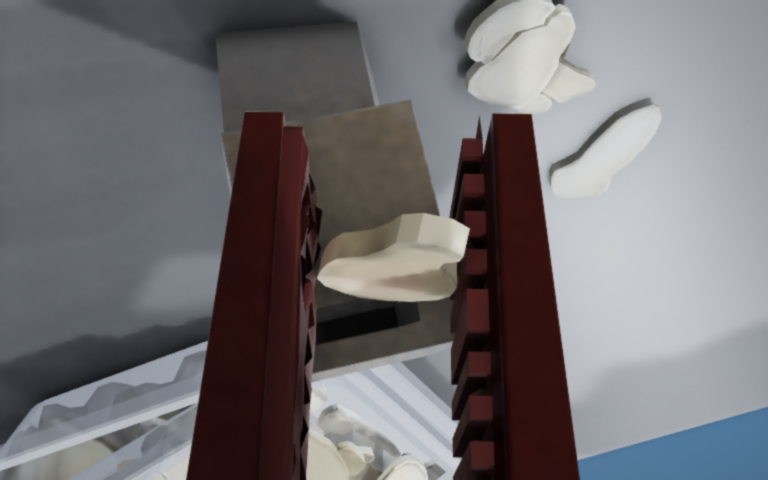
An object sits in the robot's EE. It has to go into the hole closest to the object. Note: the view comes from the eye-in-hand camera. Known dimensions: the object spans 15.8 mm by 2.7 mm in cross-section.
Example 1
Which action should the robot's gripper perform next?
Roll the object 19 degrees anticlockwise, as seen from its rear end. Then slide it straight in.
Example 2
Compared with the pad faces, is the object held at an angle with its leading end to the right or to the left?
left
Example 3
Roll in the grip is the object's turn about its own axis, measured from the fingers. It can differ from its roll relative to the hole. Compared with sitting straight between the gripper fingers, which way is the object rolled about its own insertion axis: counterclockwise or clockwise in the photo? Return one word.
clockwise
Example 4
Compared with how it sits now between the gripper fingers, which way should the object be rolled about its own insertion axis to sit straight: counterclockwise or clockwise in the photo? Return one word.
counterclockwise
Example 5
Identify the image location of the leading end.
(379, 289)
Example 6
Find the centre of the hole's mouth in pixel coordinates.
(360, 316)
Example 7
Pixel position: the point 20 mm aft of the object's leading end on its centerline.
(402, 259)
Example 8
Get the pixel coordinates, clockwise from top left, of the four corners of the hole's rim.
(296, 312), (414, 287), (422, 321), (304, 347)
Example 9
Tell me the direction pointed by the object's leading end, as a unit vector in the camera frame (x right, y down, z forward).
[-0.12, 0.21, 0.97]
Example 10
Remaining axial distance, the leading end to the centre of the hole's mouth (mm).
Can't tell exactly when looking along the axis: about 18 to 33 mm. A side view would help.
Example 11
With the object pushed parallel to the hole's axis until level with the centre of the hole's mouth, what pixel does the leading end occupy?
(358, 314)
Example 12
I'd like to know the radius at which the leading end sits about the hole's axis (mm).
0.4
